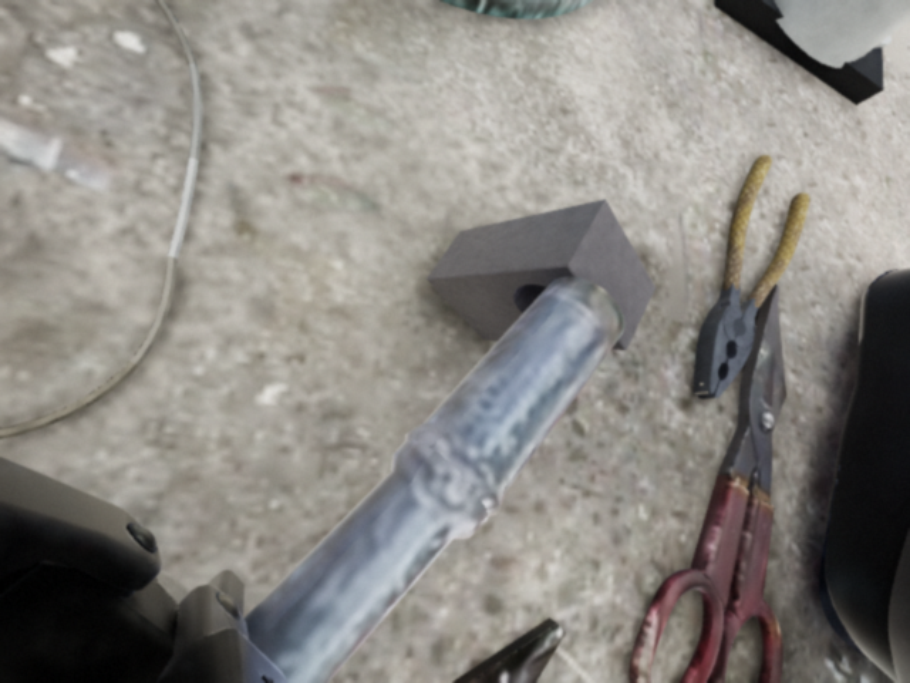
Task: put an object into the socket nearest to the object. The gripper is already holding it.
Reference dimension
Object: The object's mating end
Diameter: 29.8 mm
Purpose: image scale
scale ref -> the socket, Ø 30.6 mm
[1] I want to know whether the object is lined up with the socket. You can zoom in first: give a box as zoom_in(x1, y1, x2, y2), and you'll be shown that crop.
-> zoom_in(220, 123, 780, 683)
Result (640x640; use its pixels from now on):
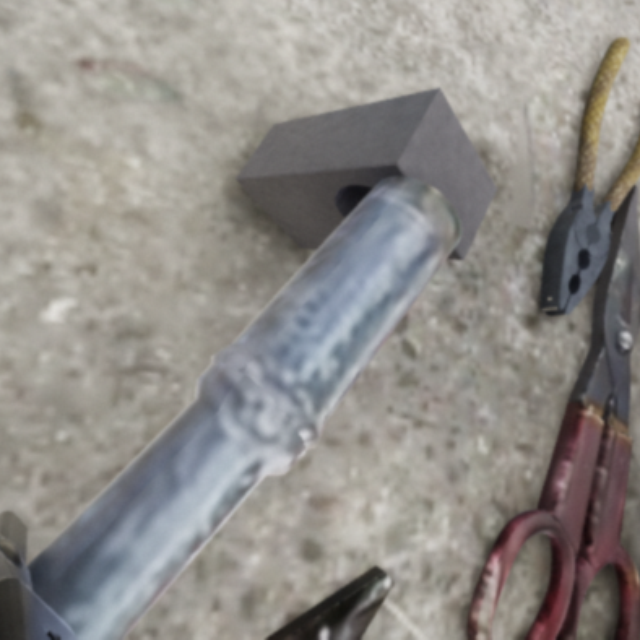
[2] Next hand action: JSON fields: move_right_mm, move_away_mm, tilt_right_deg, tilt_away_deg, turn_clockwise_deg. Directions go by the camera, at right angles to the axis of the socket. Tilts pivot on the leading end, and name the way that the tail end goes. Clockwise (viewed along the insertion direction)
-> {"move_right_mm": -10.6, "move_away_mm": 16.9, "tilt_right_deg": 9, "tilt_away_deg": 8, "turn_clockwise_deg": 0}
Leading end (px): [414, 216]
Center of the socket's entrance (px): [375, 215]
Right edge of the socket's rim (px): [418, 237]
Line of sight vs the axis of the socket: 61°
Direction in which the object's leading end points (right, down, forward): [0.62, -0.65, 0.44]
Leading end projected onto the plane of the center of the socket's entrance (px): [419, 206]
